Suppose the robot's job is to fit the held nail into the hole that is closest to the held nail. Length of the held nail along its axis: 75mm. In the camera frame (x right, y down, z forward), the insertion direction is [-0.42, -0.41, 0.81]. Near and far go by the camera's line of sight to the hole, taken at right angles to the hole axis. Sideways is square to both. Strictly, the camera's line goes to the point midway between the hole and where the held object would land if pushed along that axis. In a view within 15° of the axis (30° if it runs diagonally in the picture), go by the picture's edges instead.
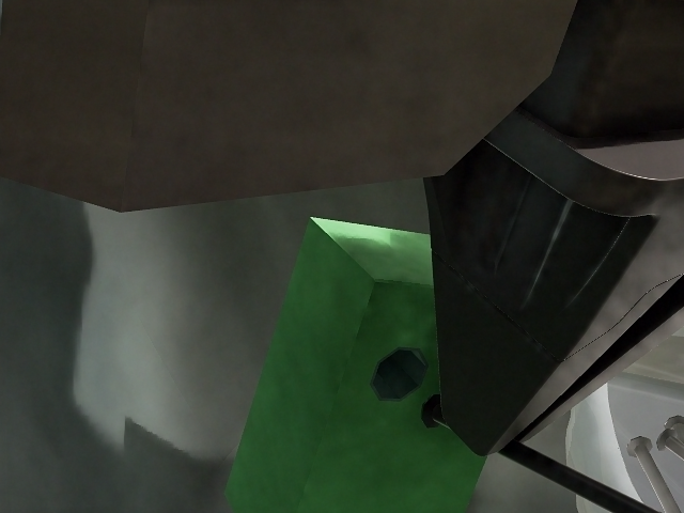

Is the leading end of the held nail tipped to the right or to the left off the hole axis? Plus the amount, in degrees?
15° left

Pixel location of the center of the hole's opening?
[399, 374]

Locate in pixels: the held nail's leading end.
[432, 409]

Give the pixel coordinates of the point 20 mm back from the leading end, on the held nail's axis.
[513, 450]

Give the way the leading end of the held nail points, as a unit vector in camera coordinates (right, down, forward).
[-0.60, -0.22, 0.77]

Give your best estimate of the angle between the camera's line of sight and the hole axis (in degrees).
43

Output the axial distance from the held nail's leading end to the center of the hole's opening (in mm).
12.2

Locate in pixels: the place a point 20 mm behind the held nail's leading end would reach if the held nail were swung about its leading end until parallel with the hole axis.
[492, 475]

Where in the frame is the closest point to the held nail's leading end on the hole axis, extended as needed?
[431, 409]

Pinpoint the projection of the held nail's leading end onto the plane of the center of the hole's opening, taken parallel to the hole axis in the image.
[400, 374]
